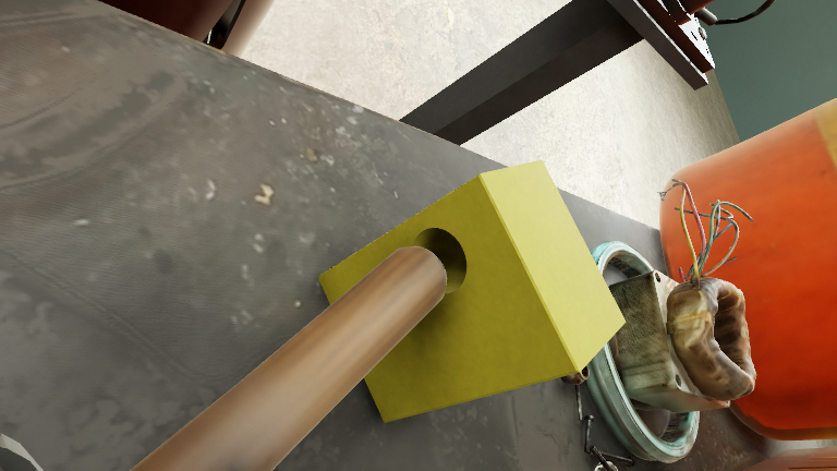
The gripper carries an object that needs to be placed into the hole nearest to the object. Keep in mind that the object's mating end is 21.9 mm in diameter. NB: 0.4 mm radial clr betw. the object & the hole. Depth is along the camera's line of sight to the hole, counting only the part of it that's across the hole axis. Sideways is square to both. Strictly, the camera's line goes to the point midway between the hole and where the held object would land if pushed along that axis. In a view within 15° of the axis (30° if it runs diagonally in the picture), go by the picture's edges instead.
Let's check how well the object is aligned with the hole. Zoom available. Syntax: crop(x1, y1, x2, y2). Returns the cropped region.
crop(230, 160, 510, 440)
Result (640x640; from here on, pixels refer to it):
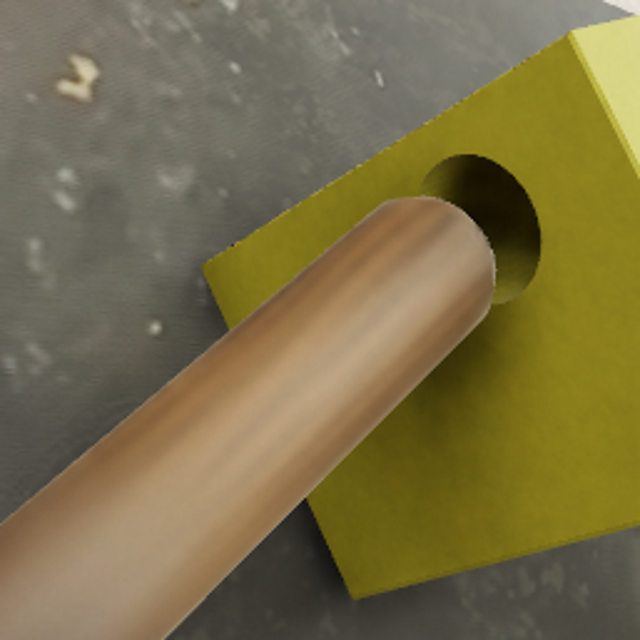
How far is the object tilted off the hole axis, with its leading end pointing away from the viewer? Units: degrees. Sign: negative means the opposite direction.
-8.3
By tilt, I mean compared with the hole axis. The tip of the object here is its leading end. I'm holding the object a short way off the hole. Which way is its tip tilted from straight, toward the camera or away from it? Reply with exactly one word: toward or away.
toward
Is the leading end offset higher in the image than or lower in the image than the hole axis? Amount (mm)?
lower, 0.6 mm
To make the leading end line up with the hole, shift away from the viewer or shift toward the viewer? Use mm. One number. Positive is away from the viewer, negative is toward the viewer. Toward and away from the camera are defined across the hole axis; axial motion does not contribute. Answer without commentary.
-3.3
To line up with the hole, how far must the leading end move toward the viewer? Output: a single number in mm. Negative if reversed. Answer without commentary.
3.3
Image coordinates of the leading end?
[448, 246]
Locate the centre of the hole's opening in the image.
[475, 230]
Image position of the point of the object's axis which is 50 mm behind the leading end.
[206, 466]
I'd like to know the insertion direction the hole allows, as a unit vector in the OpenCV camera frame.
[0.61, -0.21, 0.76]
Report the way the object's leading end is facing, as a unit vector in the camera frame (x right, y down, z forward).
[0.58, -0.48, 0.66]
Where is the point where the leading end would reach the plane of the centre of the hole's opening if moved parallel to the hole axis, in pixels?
[461, 240]
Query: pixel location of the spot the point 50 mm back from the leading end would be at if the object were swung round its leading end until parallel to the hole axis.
[184, 359]
